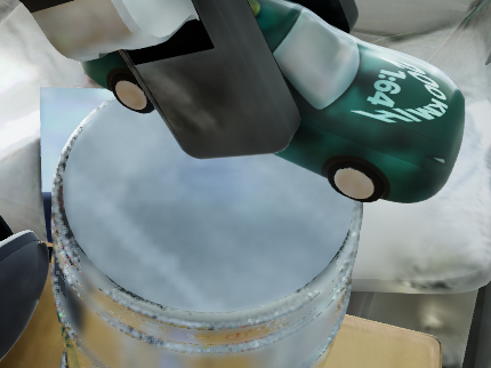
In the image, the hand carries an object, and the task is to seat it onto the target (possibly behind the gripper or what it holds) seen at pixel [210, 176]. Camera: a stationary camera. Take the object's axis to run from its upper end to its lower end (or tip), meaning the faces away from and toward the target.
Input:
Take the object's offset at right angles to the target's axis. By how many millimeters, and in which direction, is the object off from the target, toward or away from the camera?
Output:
4 mm away from the camera
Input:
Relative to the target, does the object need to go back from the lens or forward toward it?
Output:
Forward toward the lens, 4 mm.
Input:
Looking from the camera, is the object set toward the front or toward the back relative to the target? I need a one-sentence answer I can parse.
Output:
It is set toward the back.
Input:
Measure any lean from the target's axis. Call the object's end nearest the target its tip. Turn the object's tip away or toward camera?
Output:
away
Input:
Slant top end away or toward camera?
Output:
toward
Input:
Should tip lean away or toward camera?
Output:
away
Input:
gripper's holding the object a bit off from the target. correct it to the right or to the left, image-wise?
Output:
to the left
